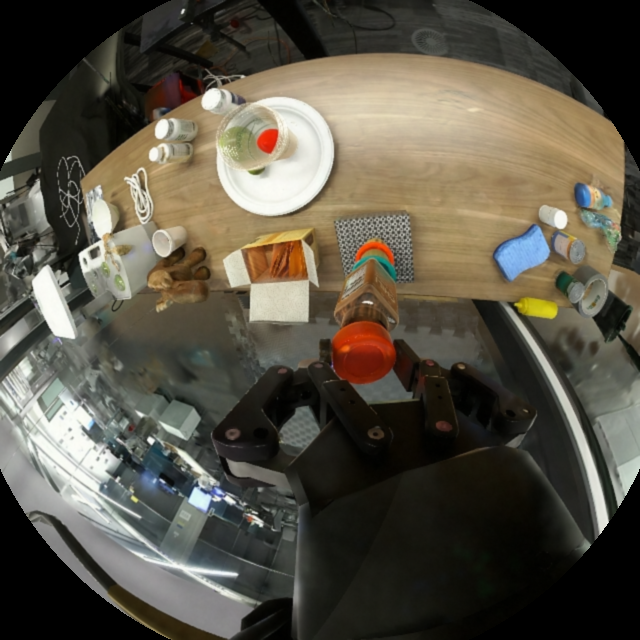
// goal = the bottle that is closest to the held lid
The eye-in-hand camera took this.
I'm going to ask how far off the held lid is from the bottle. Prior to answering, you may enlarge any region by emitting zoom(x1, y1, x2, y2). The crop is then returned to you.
zoom(320, 290, 420, 390)
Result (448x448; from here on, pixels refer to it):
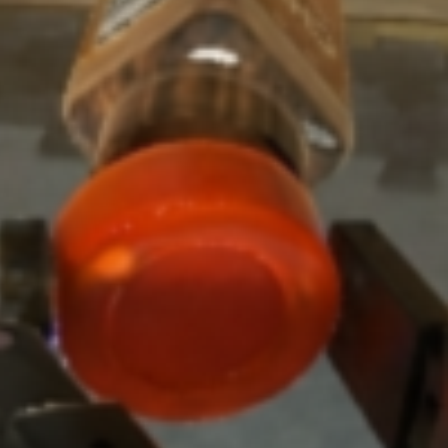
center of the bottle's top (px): (195, 204)
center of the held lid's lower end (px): (186, 259)
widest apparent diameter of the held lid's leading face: 276 px
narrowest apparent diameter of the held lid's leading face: 219 px
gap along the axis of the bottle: 14.3 mm
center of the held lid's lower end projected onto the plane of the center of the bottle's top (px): (194, 206)

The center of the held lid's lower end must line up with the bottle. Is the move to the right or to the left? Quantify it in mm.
0.2 mm right

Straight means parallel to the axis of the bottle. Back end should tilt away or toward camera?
away

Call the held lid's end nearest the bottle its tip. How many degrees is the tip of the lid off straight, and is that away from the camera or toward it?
3°, away from the camera

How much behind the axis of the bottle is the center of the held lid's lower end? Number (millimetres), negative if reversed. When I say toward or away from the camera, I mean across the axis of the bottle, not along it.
0.5

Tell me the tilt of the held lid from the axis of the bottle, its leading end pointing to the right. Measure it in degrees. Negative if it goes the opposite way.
-13
